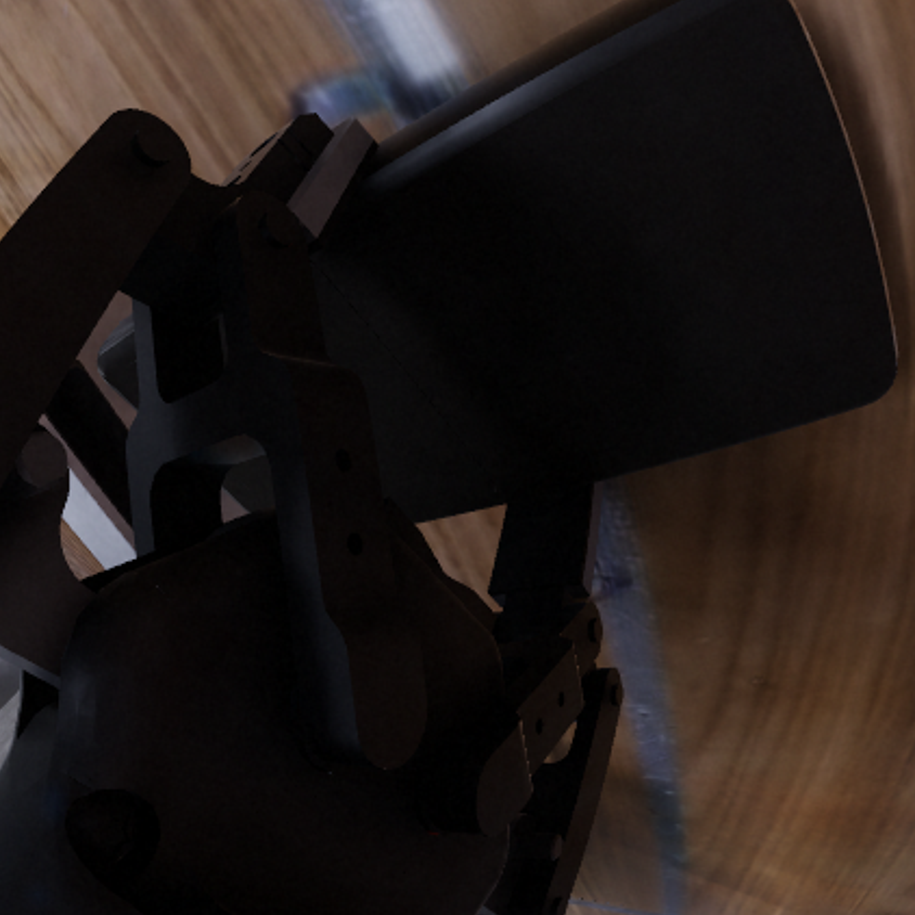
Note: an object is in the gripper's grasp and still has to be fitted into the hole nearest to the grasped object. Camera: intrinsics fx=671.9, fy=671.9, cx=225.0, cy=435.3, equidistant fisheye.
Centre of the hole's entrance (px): (135, 486)
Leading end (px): (202, 446)
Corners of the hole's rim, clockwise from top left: (35, 398), (77, 361), (218, 557), (189, 597)
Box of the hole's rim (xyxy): [35, 361, 218, 597]
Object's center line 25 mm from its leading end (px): (261, 423)
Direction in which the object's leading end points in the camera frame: [-0.63, 0.25, 0.73]
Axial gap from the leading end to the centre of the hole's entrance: 33 mm
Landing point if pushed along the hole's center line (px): (133, 454)

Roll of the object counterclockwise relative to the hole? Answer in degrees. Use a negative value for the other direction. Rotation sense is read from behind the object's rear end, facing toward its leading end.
8

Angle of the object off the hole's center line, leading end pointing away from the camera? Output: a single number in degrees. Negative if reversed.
3

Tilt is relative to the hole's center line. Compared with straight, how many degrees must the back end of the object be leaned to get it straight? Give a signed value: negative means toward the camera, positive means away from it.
+3°

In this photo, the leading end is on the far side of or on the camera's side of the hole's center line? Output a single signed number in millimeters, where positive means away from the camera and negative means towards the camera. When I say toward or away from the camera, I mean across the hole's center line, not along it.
1

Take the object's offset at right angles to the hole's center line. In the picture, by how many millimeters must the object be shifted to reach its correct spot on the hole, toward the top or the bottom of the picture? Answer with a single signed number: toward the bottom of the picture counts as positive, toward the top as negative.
+10 mm

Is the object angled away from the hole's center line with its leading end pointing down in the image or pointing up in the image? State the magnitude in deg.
10 deg down
